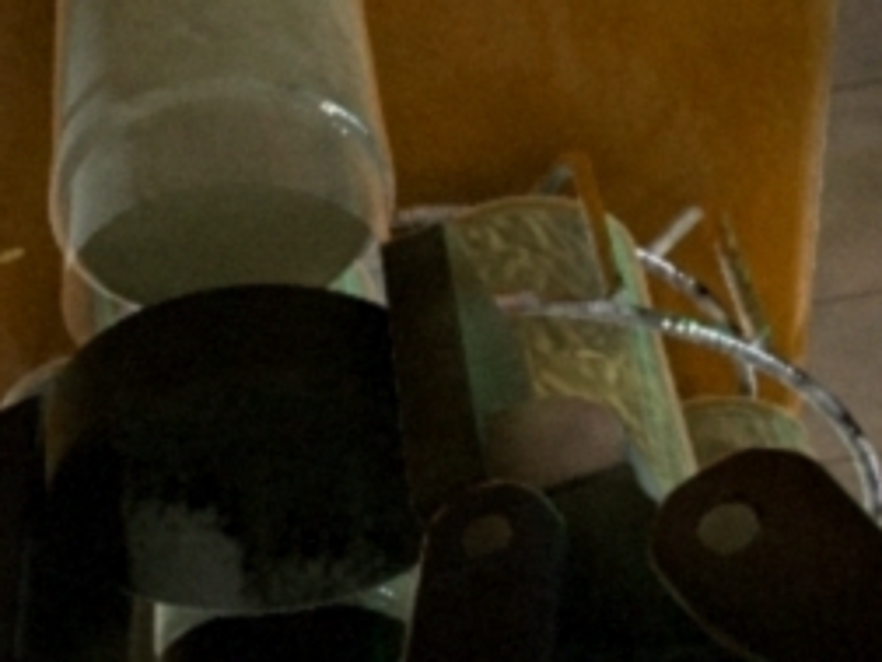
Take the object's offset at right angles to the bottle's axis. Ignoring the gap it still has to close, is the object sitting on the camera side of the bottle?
Yes
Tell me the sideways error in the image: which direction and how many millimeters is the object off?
Right, 1.5 mm
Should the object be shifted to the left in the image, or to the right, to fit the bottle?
It should be shifted to the left.
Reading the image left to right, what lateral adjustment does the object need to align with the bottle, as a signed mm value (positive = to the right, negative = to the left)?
-1.5 mm
